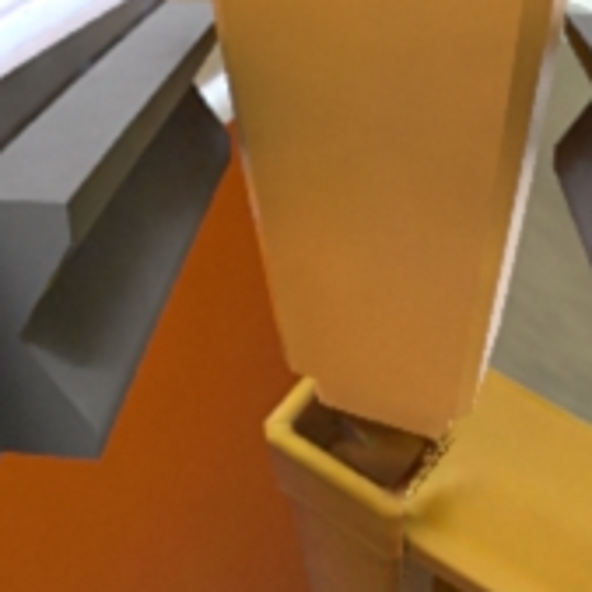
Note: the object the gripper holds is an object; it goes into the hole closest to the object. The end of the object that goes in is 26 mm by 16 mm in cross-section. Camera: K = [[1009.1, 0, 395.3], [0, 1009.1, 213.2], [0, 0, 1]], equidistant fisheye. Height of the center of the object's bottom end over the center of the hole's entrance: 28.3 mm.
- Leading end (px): (391, 384)
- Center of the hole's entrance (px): (359, 431)
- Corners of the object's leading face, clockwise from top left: (341, 328), (469, 367), (444, 441), (313, 400)
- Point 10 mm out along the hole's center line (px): (358, 410)
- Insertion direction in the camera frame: [0.00, 0.63, 0.77]
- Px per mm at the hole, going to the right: 4.6
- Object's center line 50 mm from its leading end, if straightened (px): (392, 218)
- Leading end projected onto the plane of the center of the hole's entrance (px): (391, 449)
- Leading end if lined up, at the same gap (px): (355, 365)
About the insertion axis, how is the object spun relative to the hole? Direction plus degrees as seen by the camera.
CCW 17°
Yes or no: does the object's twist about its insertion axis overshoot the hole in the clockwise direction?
No
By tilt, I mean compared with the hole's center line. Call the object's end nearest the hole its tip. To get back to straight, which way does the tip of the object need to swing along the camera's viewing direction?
Toward the camera
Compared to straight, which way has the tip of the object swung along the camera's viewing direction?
Away from the camera
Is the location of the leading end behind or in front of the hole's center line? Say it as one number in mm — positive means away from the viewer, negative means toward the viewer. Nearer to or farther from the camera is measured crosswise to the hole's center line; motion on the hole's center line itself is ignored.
-4.4
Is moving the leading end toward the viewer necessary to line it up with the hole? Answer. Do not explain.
No
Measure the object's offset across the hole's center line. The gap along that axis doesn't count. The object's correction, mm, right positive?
-6.8 mm
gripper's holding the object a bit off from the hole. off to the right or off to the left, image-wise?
to the right
